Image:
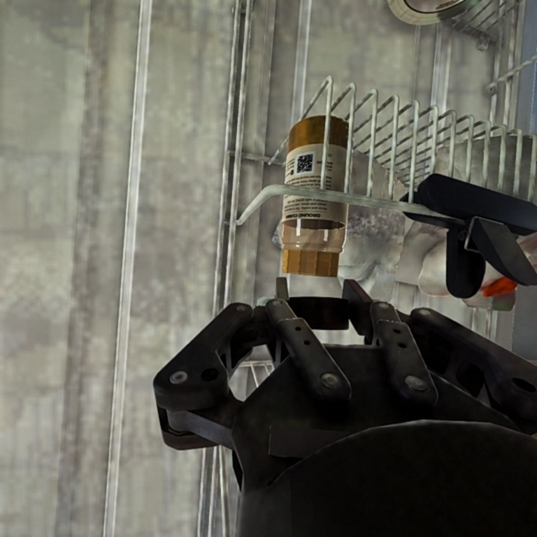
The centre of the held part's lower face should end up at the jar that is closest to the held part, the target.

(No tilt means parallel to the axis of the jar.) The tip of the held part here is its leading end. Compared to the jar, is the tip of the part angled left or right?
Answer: Left.
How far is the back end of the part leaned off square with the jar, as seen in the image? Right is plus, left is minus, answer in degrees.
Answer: 4.7°
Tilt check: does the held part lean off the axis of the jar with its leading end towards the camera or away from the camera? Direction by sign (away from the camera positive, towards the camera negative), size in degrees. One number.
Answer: 13.0
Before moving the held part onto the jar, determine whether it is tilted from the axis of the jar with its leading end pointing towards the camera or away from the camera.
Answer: Away
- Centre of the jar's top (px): [309, 274]
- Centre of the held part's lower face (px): [315, 299]
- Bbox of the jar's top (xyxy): [282, 272, 337, 277]
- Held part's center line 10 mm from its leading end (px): [315, 314]
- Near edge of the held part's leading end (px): [315, 296]
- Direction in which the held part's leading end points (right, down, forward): [0.04, -0.98, 0.21]
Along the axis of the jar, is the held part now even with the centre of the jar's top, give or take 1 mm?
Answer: No
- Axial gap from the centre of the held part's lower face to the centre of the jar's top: 17.3 mm
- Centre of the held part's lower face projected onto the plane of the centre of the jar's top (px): [317, 275]
